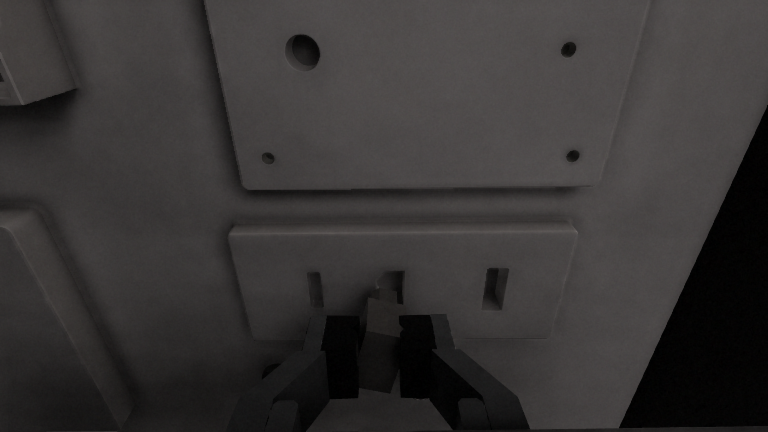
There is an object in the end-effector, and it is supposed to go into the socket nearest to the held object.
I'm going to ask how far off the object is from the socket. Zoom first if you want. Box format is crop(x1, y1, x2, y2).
crop(290, 250, 450, 410)
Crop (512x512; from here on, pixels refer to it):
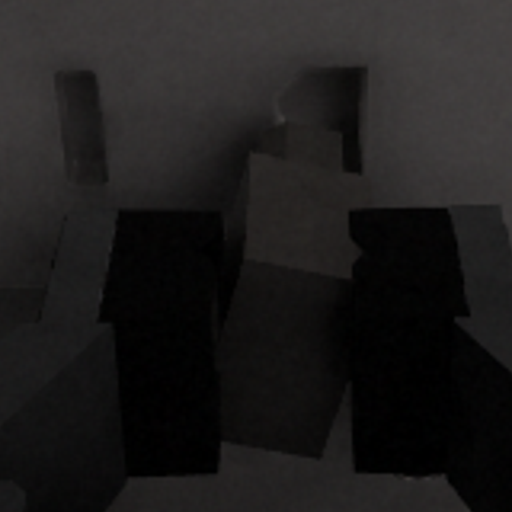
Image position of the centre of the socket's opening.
[320, 133]
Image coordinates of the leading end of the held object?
[284, 187]
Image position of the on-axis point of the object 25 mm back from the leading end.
[283, 356]
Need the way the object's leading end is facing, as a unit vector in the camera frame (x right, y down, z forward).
[-0.01, -0.40, 0.92]
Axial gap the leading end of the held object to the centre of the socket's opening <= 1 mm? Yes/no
No
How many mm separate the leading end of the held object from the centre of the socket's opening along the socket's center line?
7.1 mm
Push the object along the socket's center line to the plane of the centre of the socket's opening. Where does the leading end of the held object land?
[285, 143]
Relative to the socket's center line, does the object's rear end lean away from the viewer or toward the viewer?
Toward
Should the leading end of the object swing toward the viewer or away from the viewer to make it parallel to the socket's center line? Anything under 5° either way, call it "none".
Toward
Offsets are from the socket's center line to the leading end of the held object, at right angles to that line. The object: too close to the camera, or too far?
Too far
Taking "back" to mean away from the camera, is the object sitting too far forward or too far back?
too far back
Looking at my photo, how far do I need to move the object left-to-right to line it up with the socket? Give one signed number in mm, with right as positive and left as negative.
+4.0 mm
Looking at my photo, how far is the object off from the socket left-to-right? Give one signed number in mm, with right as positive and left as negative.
-4.0 mm
